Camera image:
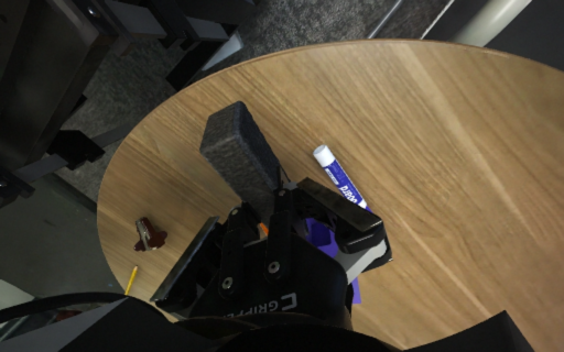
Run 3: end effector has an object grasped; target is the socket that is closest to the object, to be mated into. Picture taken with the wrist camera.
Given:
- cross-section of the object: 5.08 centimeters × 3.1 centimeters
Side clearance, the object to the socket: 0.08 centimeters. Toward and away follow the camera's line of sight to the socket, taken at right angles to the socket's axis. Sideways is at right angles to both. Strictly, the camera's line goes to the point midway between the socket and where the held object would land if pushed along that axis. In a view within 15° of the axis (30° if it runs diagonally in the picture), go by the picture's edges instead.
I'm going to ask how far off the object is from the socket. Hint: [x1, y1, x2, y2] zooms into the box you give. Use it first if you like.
[130, 40, 390, 300]
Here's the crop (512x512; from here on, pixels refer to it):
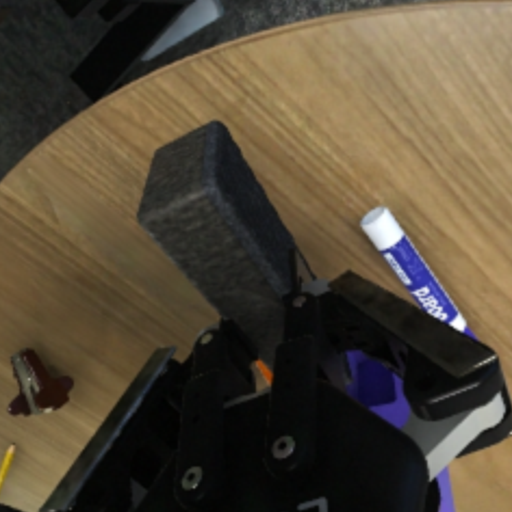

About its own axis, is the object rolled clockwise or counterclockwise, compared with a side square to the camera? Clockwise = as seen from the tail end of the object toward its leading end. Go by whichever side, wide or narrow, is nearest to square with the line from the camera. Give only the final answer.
Clockwise

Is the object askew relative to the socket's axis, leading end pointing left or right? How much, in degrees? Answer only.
1 degree left

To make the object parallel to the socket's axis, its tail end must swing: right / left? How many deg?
1 degree left

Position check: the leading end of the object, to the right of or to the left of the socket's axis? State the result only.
Left

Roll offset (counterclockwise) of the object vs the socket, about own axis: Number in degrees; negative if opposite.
10

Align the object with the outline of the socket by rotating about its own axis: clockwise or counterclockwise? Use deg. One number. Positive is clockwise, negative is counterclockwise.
10
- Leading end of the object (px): x=318, y=354
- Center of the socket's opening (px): x=363, y=364
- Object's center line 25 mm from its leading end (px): x=299, y=327
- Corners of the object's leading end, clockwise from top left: x=288, y=329, x=336, y=310, x=355, y=384, x=299, y=404
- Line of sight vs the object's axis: 40 degrees
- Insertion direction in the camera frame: [0.43, 0.64, 0.64]
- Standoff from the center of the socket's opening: 27.6 mm
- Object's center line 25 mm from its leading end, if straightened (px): x=298, y=327
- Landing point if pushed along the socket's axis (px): x=338, y=379
